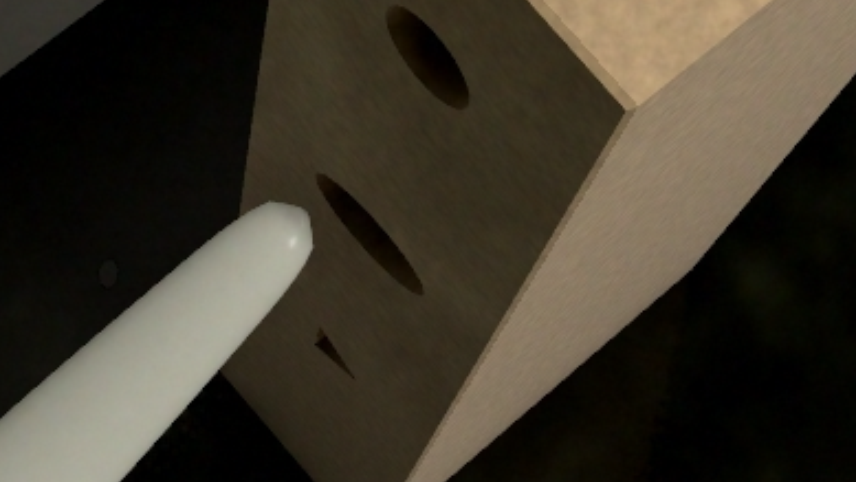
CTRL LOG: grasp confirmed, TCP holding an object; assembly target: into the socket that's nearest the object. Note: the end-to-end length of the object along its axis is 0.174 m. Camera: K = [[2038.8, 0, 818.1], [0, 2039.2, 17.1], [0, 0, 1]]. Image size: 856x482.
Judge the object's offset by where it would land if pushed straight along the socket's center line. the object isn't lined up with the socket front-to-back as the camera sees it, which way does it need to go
forward, toward the camera
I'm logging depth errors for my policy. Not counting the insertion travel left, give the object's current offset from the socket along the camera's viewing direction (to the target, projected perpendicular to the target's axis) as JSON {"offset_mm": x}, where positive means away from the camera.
{"offset_mm": 1}
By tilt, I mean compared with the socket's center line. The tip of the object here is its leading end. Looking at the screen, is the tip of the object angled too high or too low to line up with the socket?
Too high
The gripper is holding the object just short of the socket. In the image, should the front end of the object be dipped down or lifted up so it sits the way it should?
down
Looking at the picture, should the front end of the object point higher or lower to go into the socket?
lower
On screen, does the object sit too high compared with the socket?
Yes
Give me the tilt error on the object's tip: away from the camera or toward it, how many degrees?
Toward the camera, 27°
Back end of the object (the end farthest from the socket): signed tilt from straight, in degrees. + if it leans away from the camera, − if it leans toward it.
27°
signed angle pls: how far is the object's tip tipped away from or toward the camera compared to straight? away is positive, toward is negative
-27°
